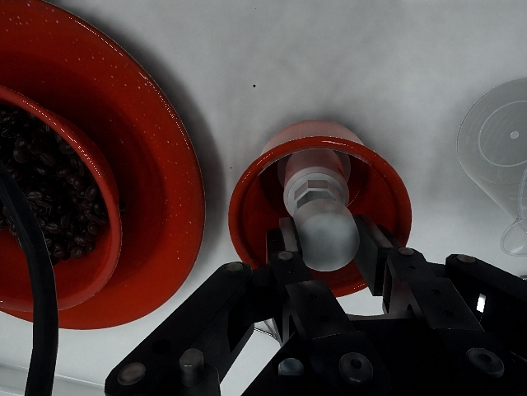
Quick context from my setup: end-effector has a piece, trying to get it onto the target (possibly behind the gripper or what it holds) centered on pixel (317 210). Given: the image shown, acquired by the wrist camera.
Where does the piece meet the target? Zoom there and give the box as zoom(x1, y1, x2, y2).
zoom(270, 180, 380, 290)
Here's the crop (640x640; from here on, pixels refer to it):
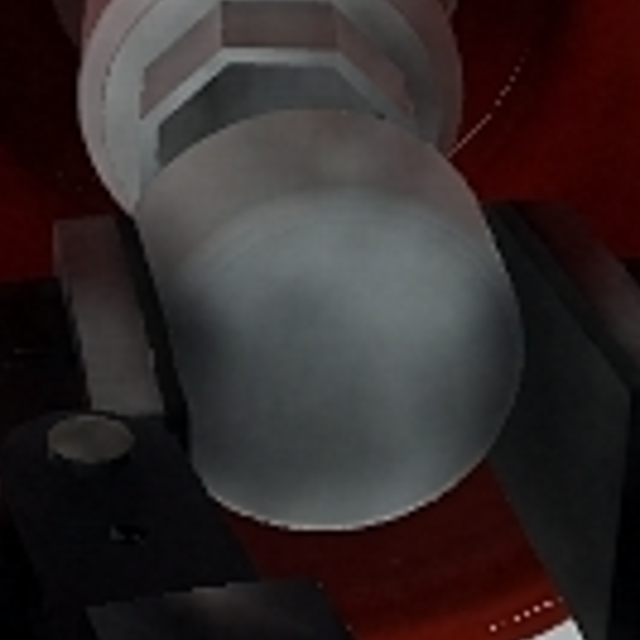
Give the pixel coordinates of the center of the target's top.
(278, 175)
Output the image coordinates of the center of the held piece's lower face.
(300, 287)
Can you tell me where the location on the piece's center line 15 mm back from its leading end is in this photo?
(337, 372)
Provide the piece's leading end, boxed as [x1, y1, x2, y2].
[108, 108, 492, 454]
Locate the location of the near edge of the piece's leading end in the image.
(282, 110)
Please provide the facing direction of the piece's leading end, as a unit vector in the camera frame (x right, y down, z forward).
[-0.03, -0.35, 0.94]
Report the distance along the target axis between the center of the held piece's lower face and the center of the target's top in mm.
16.9 mm
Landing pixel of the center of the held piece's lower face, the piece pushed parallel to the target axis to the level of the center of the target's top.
(291, 198)
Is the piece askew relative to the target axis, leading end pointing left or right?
Left
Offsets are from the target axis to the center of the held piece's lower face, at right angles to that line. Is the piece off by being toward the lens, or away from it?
Away from the lens, 2.4 mm.
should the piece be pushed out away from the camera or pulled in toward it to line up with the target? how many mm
pulled in toward the camera, 2.4 mm
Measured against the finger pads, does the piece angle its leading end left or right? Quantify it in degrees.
0°
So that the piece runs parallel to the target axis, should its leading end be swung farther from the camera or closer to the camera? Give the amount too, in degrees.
Closer, 2°
